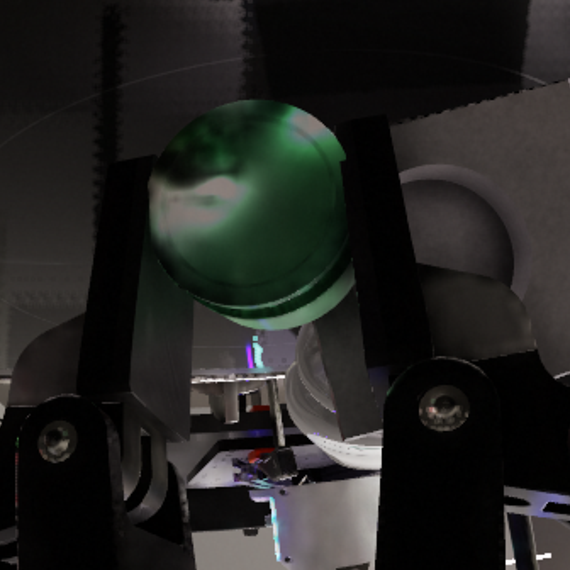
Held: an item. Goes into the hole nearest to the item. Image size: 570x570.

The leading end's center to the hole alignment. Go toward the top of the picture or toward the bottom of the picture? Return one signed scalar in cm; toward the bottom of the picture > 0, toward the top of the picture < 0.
0.3
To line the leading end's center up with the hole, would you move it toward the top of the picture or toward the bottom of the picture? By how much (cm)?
down, 0.3 cm
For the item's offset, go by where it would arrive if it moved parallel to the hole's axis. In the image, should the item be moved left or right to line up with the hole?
Right
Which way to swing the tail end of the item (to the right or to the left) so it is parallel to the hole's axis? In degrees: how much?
right, 7°
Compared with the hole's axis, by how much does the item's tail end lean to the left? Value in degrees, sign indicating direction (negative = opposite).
7
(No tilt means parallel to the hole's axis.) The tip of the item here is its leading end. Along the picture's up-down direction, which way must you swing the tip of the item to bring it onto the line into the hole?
Upward
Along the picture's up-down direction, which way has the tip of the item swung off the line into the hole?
Downward
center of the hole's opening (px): x=441, y=256
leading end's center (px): x=274, y=235
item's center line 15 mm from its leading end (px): x=251, y=208
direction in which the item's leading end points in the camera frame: [0.19, 0.38, 0.90]
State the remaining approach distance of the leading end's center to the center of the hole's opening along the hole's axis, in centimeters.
Unclear when looking along the axis: about 0.1 to 1.3 cm. A side view would settle it.
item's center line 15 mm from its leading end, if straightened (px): x=264, y=221
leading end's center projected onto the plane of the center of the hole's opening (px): x=276, y=239
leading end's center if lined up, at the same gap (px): x=445, y=253
